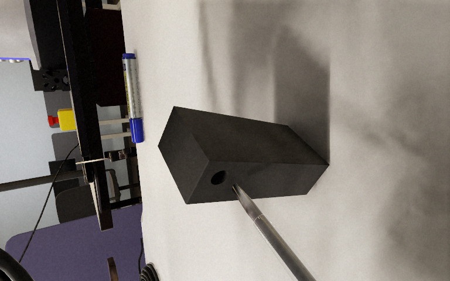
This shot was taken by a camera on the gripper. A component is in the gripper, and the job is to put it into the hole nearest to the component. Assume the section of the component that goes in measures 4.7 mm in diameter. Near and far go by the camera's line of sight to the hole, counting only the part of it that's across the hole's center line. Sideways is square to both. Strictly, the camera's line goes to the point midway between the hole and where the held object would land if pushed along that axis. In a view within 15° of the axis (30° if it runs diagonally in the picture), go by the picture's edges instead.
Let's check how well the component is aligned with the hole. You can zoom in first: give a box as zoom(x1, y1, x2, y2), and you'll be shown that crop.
zoom(160, 141, 300, 281)
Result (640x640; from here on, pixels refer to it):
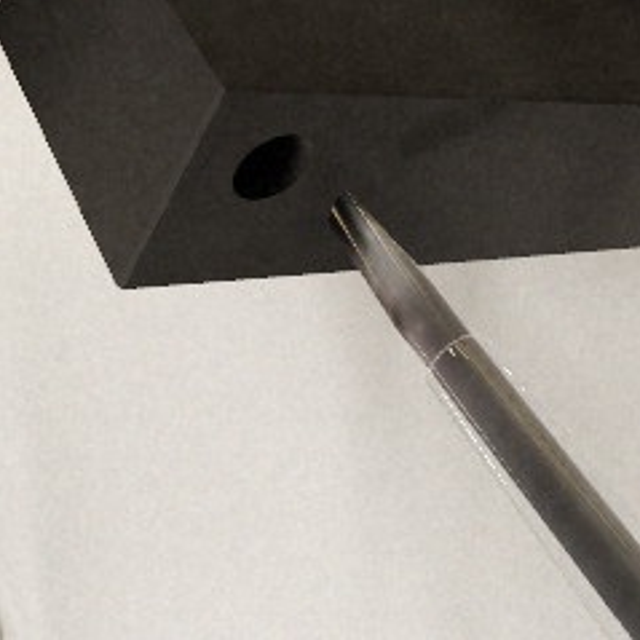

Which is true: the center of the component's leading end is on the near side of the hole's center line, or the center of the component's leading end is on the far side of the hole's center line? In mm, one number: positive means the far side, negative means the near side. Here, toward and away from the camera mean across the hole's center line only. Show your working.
Leading end at (337, 205), hole at (272, 167)
Gap along the axis ≈ 2.3 mm
Pushed straight in, it lands at (321, 182)
Its miss has a component of 39.2 px to the far side
Scale that way ≈ 8.28 px/mm
Offset = 39.2 / 8.28 = 4.7 mm
Final answer: +4.7

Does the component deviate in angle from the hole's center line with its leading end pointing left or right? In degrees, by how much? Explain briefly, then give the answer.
Leading end at (337, 205)
20 mm back along its center line: (518, 438)
If it were straight, that would be at (502, 451)
The difference has a component of 19.6 px right
At about 17.29 px/mm, that's 19.6 / 17.29 = 1.1 mm
Its rear end leans asin(1.1 / 20) = 3° that way, so its leading end points left
Final answer: 3 deg left
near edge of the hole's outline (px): (257, 146)
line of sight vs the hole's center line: 55 deg
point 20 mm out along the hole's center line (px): (431, 414)
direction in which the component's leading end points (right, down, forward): [-0.50, -0.57, 0.65]
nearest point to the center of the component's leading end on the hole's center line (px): (288, 191)
